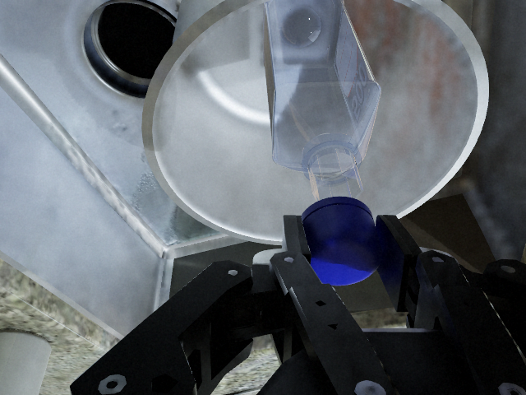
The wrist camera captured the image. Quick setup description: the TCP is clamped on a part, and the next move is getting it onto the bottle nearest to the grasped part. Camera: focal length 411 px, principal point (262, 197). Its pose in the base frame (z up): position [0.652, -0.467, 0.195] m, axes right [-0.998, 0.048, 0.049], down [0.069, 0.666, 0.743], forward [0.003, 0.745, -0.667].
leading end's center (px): (335, 224)
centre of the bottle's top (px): (338, 191)
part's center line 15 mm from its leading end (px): (340, 251)
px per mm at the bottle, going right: 2.0
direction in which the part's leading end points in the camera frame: [-0.01, -0.66, 0.76]
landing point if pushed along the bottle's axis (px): (324, 171)
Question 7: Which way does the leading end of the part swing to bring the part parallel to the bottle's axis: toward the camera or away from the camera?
toward
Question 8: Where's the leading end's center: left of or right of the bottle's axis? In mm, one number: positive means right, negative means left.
-4.5
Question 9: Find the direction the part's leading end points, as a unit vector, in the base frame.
[-0.03, 0.13, -0.99]
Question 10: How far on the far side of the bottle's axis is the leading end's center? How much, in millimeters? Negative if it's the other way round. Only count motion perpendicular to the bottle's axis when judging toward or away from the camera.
-16.7
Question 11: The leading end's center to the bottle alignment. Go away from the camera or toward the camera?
away
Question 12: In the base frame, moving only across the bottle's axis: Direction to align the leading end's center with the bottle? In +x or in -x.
-x
